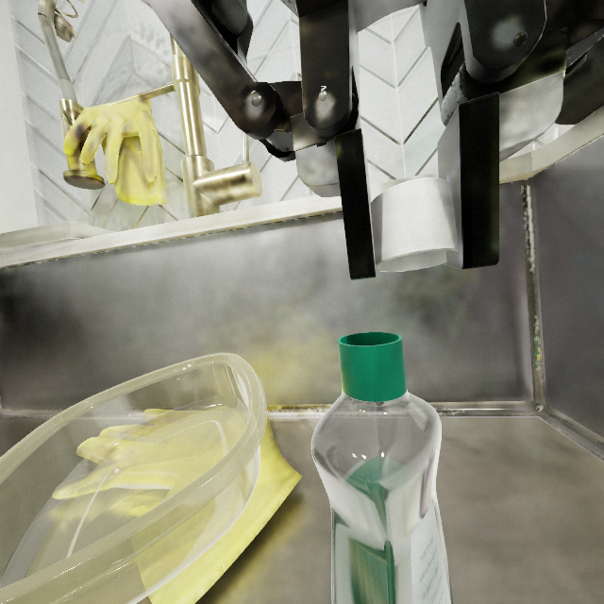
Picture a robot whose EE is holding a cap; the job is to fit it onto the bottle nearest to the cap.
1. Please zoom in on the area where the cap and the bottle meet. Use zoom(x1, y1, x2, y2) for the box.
zoom(254, 40, 604, 390)
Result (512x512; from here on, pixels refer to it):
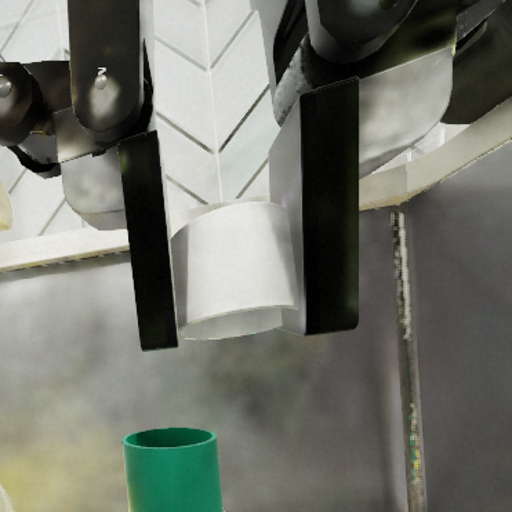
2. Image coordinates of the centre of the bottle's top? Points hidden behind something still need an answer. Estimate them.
(167, 436)
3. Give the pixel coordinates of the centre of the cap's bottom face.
(236, 325)
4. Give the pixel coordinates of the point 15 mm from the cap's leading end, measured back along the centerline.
(226, 252)
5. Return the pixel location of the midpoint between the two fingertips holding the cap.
(233, 336)
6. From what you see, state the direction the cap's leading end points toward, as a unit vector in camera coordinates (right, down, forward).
[0.07, 0.99, -0.11]
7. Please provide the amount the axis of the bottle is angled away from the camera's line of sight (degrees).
77°
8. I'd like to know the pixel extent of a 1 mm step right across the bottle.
4.7
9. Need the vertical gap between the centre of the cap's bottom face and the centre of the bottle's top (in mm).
22.2 mm
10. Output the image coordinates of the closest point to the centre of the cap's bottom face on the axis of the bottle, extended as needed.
(157, 336)
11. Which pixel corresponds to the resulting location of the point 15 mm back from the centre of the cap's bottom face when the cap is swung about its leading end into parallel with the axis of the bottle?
(229, 247)
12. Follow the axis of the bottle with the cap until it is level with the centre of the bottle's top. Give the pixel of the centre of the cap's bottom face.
(245, 437)
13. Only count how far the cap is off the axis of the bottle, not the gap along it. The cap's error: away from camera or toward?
Toward the camera.
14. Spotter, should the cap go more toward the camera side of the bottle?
No
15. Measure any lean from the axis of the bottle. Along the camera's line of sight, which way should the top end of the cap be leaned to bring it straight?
Toward the camera
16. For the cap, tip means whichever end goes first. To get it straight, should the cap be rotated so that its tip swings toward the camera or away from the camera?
Away from the camera
